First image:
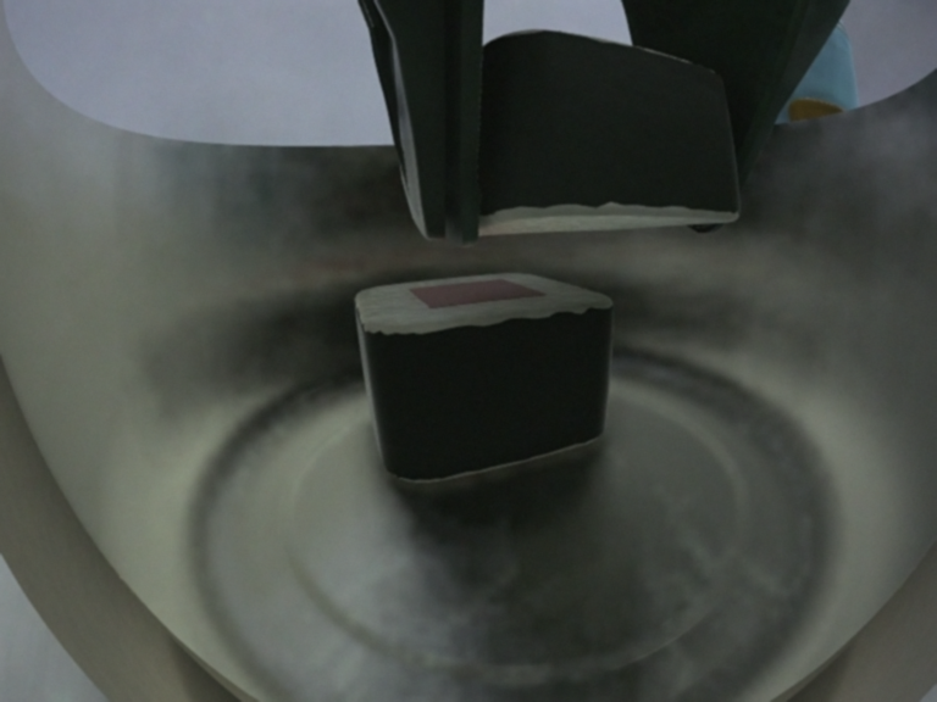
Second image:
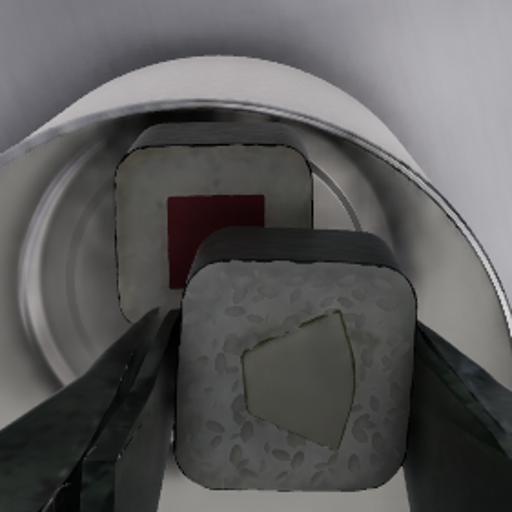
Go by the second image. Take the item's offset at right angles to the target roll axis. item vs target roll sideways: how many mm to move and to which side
16.7 mm, left
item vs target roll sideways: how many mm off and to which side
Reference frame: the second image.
16.7 mm, right
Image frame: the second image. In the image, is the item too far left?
No
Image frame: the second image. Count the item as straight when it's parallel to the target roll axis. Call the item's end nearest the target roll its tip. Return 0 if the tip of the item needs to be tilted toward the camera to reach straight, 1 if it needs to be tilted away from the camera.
0
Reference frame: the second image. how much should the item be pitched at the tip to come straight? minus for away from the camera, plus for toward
+5°
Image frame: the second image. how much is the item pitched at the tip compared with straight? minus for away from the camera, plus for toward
-5°
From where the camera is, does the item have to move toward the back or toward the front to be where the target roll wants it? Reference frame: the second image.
front
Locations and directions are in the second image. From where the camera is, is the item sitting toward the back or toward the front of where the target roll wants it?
back
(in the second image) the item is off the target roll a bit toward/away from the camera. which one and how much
away, 13.5 mm
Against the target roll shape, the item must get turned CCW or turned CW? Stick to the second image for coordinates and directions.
CCW
